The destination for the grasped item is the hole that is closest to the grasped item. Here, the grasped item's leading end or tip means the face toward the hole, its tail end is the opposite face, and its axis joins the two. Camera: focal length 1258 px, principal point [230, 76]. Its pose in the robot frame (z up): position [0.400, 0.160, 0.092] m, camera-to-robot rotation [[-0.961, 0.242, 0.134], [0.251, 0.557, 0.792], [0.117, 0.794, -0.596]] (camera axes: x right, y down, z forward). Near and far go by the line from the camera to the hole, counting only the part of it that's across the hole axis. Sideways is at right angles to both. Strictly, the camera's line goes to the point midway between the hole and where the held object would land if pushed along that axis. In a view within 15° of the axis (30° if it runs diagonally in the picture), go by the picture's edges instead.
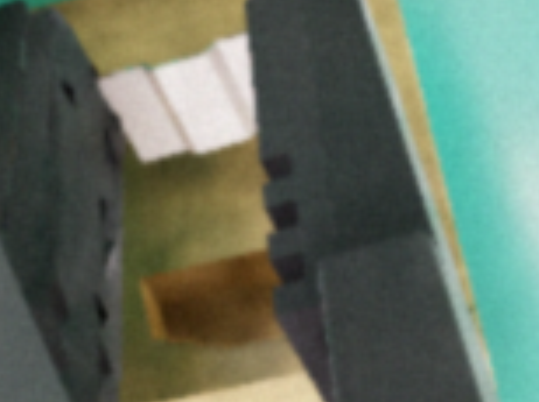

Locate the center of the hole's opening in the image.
[264, 293]
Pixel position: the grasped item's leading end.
[231, 131]
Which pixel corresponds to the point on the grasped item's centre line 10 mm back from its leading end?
[188, 48]
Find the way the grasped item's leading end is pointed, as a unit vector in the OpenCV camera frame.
[0.34, 0.70, 0.63]
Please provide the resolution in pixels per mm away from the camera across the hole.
10.0
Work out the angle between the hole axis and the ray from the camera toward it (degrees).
28°
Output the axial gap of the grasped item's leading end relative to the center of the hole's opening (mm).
12.5 mm
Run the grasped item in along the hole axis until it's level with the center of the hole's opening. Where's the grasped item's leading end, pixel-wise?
[264, 201]
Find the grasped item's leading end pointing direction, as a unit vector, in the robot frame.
[-0.08, 0.97, 0.22]
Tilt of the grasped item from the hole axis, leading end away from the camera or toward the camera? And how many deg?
Toward, 14°
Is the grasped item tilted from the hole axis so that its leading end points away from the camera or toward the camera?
Toward
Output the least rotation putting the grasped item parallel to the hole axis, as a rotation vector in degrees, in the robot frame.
[-13, 0, -4]
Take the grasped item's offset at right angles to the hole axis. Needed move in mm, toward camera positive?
8.6 mm
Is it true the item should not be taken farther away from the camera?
Yes
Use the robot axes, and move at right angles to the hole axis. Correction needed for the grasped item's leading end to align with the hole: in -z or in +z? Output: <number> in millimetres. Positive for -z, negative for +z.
-9.3
